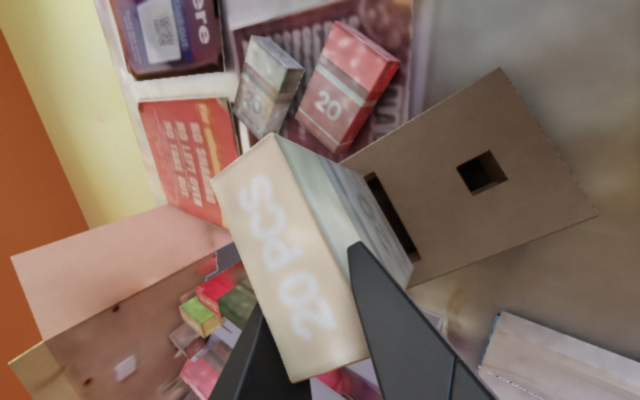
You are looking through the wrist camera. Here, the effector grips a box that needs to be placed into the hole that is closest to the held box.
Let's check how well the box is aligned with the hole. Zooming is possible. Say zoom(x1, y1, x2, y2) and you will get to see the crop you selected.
zoom(250, 140, 460, 350)
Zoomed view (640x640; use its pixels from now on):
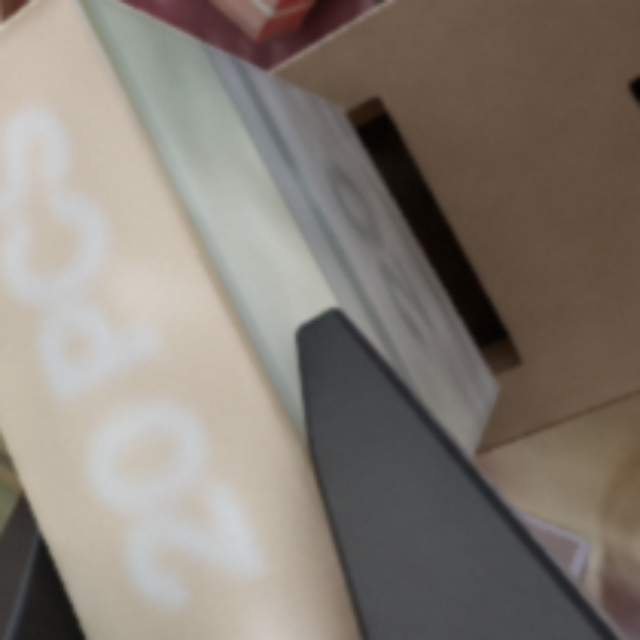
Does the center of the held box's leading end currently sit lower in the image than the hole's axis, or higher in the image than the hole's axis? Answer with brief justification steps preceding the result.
Leading end at (358, 273), hole at (390, 254)
Gap along the axis ≈ 14.0 mm
Pushed straight in, it lands at (371, 263)
Its miss has a component of 10.3 px down in the image
Scale that way ≈ 5.26 px/mm
Offset = 10.3 / 5.26 = 2.0 mm
So: lower
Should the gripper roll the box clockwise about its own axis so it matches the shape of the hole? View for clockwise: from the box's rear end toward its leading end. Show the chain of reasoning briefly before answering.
Across its leading end, its midline runs from (286, 139) to (437, 420)
Matched to the hole, that would run from (290, 136) to (432, 422)
So it's rolled about 2° counterclockwise
So: yes
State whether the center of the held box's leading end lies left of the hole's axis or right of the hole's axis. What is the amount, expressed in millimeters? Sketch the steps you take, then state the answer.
Leading end at (358, 273), hole at (390, 254)
Gap along the axis ≈ 14.0 mm
Pushed straight in, it lands at (371, 263)
Its miss has a component of 18.3 px left
Scale that way ≈ 5.33 px/mm
Offset = 18.3 / 5.33 = 3.4 mm
So: left, 3.4 mm
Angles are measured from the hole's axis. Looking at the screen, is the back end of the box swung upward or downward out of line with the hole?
upward
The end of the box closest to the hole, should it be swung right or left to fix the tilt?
It should be swung left.
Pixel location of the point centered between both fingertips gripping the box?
(207, 426)
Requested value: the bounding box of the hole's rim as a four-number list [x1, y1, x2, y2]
[269, 94, 524, 414]
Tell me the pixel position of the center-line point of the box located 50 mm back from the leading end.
(256, 300)
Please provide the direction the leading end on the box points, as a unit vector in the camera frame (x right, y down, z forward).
[0.40, 0.04, 0.91]
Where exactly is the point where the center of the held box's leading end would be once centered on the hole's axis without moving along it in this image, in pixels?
(378, 263)
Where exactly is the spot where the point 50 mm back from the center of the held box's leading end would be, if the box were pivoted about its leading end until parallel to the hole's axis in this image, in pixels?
(280, 330)
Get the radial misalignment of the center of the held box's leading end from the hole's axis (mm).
3.9 mm
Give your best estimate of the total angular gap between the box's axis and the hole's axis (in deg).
5°
